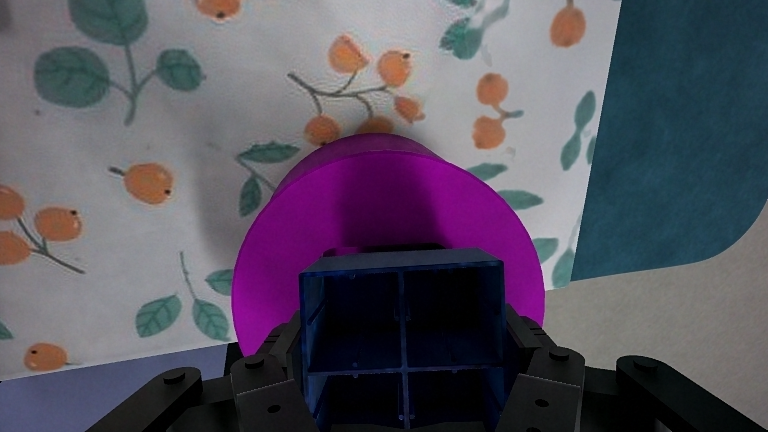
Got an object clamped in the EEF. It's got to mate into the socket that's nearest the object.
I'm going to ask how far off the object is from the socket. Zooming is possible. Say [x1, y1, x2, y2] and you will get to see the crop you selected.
[310, 122, 620, 432]
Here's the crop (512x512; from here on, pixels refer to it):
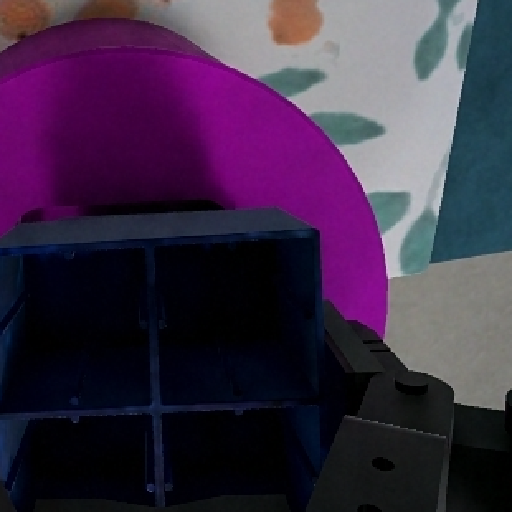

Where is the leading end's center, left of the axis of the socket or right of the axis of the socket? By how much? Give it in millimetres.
Right, 6.5 mm

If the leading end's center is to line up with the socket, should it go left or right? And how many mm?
Left, 6.5 mm

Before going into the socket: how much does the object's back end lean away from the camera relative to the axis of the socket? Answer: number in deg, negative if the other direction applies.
-8
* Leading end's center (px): [151, 323]
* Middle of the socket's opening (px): [126, 309]
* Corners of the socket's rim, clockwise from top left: [8, 209], [232, 197], [239, 405], [28, 415]
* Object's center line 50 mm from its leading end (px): [155, 398]
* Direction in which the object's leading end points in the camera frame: [0.03, -0.03, 1.00]
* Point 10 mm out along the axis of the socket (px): [126, 325]
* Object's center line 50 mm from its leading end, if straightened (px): [157, 434]
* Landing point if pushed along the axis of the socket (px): [150, 310]
